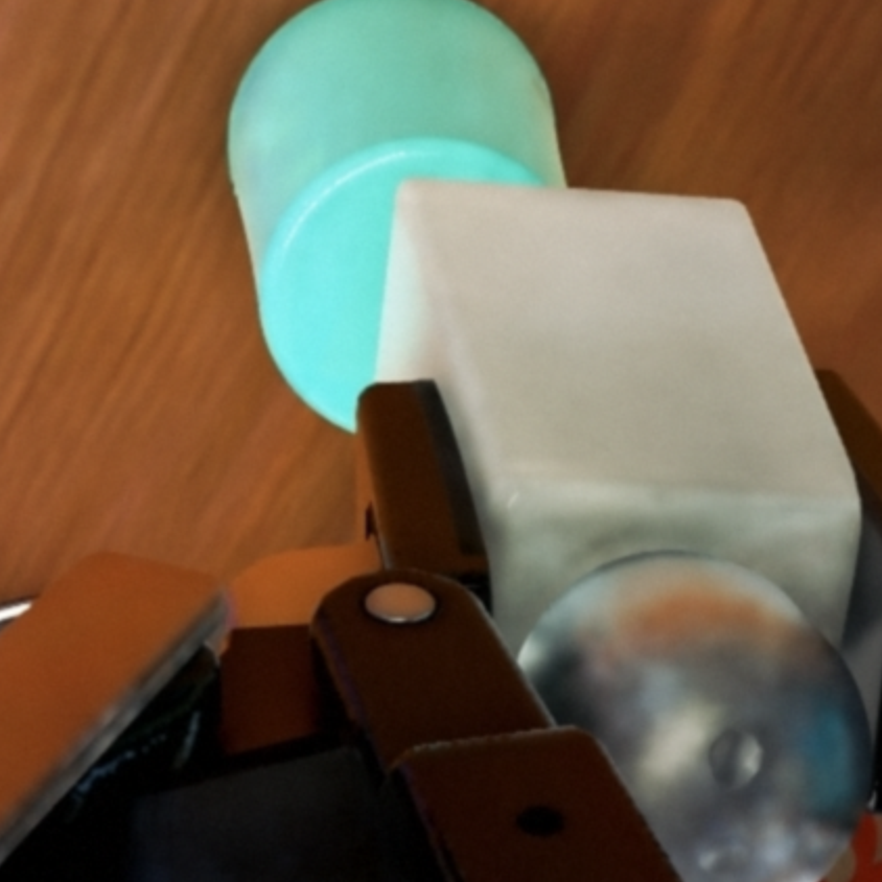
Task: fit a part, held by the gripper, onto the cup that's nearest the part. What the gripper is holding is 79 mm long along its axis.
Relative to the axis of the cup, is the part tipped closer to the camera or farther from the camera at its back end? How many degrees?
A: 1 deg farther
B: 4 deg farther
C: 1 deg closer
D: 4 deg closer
B
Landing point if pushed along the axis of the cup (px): (517, 261)
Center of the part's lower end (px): (547, 343)
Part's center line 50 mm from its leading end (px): (640, 612)
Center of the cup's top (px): (425, 301)

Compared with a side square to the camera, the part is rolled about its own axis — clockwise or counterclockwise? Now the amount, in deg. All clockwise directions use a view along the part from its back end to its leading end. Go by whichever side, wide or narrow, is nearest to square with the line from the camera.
Clockwise, 25 deg

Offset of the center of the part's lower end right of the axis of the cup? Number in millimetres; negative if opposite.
11

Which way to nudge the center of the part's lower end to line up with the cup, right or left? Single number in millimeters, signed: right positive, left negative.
-11

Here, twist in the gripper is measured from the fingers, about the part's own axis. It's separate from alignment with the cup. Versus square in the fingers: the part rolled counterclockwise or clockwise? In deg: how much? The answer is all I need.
Clockwise, 6 deg
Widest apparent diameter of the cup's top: 326 px
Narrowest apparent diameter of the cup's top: 301 px
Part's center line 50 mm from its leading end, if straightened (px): (636, 577)

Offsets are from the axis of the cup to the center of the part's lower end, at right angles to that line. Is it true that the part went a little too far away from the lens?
No

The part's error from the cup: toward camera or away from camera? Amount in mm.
Toward camera, 1 mm.
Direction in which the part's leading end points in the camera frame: [0.00, -0.41, 0.91]
